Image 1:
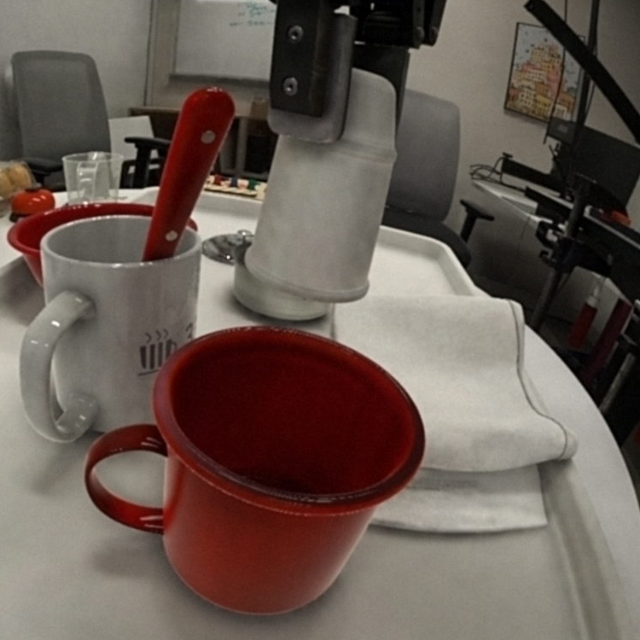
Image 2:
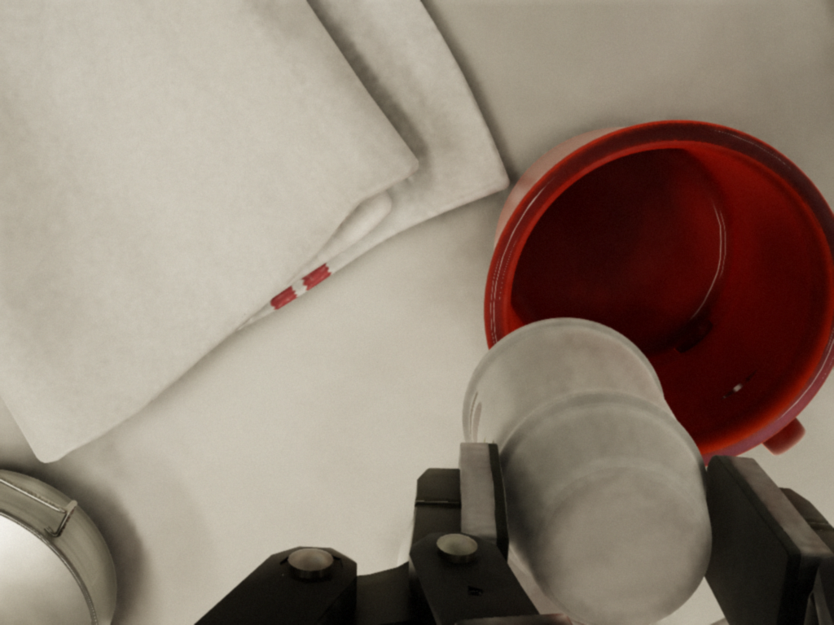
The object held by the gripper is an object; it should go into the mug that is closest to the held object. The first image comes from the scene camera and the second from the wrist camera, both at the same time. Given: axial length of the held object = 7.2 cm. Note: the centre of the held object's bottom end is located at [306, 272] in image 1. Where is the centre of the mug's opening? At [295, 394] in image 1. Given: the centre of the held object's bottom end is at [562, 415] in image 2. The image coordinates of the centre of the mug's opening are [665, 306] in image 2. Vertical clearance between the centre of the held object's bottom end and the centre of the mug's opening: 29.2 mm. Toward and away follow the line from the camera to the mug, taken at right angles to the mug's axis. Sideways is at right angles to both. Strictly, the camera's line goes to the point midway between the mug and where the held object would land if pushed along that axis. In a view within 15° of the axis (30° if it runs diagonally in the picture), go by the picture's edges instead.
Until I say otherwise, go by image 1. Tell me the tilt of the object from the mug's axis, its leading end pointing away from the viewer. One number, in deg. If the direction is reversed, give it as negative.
2
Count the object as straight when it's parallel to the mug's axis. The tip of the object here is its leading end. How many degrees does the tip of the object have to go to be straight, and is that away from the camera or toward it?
2°, toward the camera
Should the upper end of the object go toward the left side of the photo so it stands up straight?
Yes
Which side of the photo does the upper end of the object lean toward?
The right.
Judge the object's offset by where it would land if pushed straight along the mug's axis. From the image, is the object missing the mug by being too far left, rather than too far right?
Yes
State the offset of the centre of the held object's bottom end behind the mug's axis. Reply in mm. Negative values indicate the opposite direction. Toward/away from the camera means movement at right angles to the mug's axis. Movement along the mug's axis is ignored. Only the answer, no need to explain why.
34
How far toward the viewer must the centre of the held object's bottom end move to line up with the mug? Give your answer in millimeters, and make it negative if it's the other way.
34
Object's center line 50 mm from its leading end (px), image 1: [339, 135]
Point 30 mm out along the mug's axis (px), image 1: [315, 312]
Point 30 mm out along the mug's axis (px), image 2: [696, 339]
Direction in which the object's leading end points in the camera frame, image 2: [0.02, -0.19, 0.98]
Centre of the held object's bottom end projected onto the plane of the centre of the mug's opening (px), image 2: [548, 374]
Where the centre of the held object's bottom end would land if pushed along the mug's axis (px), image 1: [292, 341]
